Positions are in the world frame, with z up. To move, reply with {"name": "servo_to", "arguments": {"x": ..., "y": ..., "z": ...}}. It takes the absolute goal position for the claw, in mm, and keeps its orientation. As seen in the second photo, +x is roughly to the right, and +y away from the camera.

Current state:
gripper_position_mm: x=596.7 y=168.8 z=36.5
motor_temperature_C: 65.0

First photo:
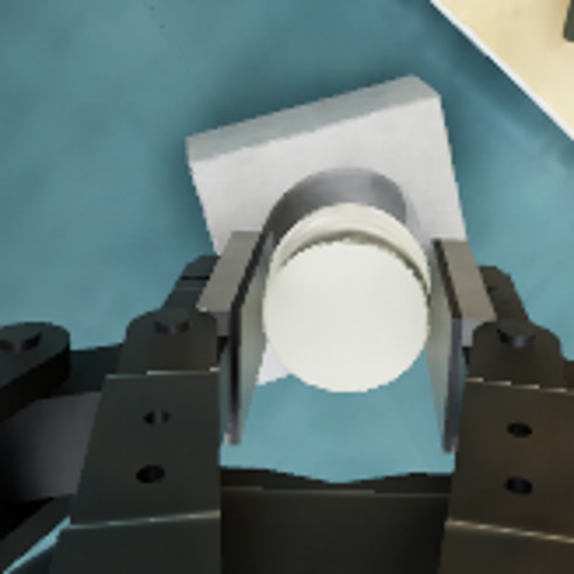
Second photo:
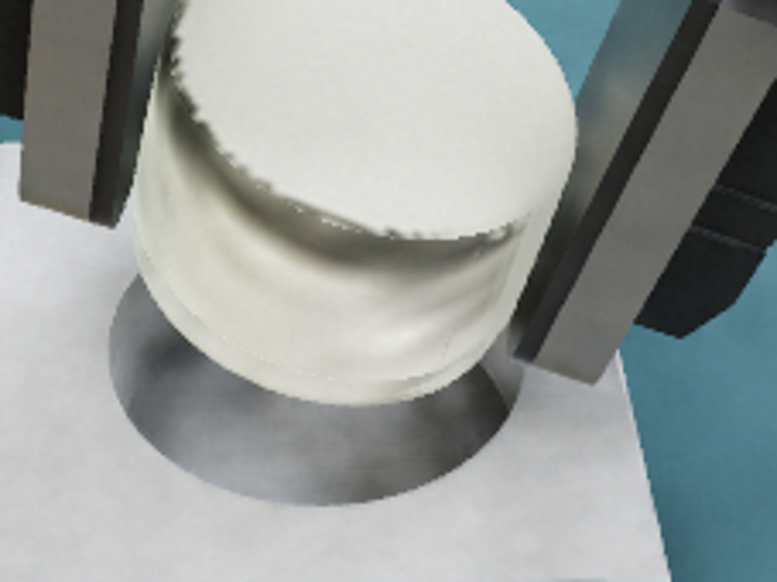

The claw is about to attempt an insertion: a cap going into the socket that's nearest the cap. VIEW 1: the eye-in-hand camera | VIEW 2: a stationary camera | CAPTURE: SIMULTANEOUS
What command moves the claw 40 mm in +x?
{"name": "servo_to", "arguments": {"x": 636.7, "y": 168.8, "z": 36.5}}
